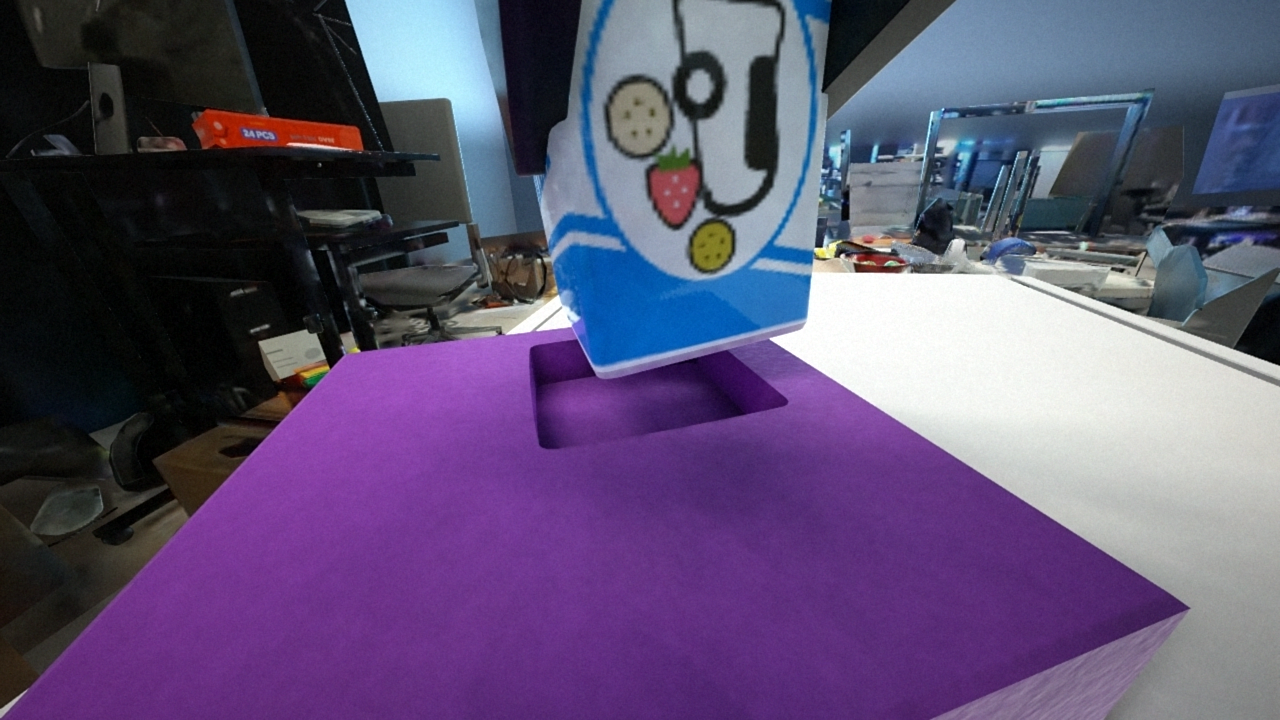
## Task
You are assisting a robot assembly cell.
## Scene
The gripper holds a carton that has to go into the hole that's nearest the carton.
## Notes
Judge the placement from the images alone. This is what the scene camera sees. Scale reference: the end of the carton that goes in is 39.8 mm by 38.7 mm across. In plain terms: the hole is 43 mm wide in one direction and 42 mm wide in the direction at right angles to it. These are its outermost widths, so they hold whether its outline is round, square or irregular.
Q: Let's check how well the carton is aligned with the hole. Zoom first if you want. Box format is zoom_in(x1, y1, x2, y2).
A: zoom_in(360, 0, 1030, 670)
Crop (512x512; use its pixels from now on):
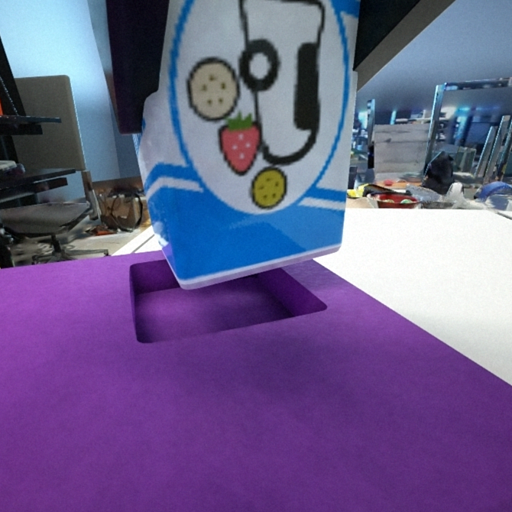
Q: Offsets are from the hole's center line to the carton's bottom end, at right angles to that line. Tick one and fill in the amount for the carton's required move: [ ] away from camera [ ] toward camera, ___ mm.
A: Toward camera, 5.8 mm
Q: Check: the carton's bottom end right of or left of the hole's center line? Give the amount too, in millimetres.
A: right, 6.1 mm
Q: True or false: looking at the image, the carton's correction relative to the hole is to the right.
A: False
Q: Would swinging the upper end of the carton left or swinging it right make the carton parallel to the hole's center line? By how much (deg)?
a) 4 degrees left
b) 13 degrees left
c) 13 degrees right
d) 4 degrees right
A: d
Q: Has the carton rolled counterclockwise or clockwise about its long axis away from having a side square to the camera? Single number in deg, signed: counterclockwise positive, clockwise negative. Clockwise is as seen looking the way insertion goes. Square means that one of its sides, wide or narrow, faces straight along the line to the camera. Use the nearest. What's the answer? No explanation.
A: 20
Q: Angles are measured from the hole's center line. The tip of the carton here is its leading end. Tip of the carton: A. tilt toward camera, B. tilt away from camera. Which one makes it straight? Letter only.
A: A
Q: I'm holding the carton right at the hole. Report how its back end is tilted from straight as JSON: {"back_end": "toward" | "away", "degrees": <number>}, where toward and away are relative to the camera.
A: {"back_end": "toward", "degrees": 4}
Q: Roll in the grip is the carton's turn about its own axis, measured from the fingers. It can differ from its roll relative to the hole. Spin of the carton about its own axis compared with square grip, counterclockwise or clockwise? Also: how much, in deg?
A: clockwise, 1 degree
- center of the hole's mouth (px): (212, 283)
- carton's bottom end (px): (235, 243)
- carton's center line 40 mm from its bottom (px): (221, 64)
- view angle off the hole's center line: 64 degrees
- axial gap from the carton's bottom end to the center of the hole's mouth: 8.6 mm
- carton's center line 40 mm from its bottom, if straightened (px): (235, 64)
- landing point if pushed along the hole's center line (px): (235, 273)
